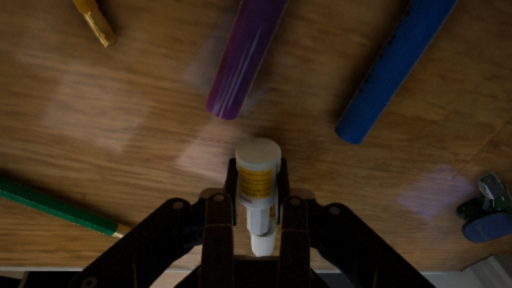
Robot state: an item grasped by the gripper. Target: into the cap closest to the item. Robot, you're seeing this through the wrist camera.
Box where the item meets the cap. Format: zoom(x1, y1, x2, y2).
zoom(180, 130, 300, 250)
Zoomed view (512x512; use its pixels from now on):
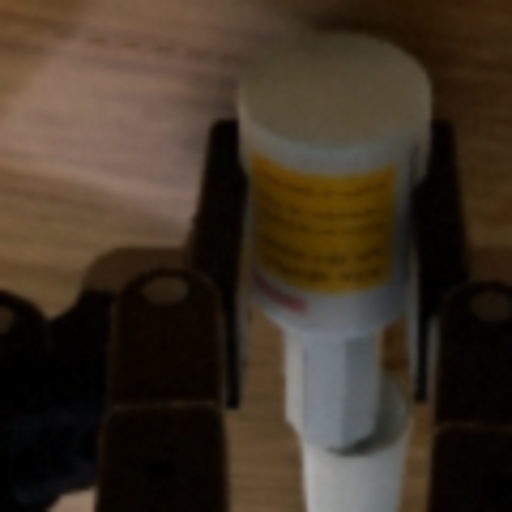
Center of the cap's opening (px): (354, 405)
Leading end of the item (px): (333, 411)
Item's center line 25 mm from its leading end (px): (333, 299)
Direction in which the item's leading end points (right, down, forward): [0.00, 0.81, 0.58]
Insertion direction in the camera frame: [0.00, 0.76, 0.65]
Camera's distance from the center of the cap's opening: 23.1 cm
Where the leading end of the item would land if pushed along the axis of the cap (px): (333, 442)
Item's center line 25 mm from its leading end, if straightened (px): (333, 311)

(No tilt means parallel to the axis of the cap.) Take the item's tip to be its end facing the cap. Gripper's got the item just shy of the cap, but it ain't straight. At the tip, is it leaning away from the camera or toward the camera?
Toward

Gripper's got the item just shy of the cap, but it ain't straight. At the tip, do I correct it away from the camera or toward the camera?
Away

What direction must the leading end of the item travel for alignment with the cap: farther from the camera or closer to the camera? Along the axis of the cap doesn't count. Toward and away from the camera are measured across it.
Farther

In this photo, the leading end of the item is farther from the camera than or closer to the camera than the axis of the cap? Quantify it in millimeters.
7 mm closer
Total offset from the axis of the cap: 8 mm
